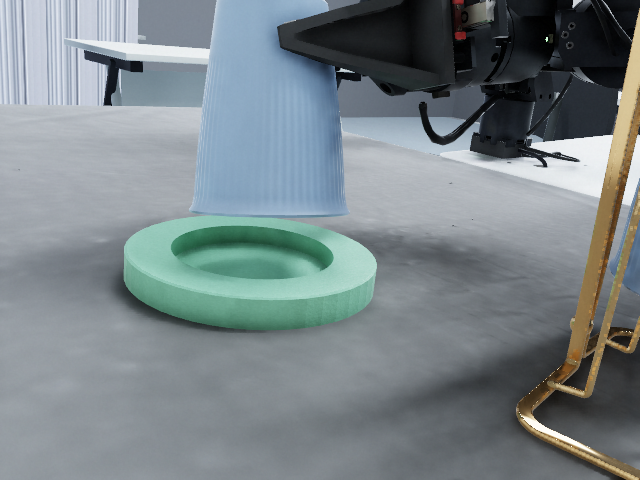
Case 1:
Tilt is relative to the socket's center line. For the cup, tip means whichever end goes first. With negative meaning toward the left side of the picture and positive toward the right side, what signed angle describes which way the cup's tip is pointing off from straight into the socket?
+4.1°
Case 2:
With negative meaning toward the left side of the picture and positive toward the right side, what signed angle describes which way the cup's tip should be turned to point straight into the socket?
-4.1°
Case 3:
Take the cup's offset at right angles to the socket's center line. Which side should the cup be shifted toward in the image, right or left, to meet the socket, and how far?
Left, 7.4 mm
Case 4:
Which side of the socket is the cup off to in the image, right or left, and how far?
Right, 7.4 mm
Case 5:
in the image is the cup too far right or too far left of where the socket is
too far right
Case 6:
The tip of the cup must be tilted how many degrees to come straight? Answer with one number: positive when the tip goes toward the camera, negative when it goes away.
-12.0°
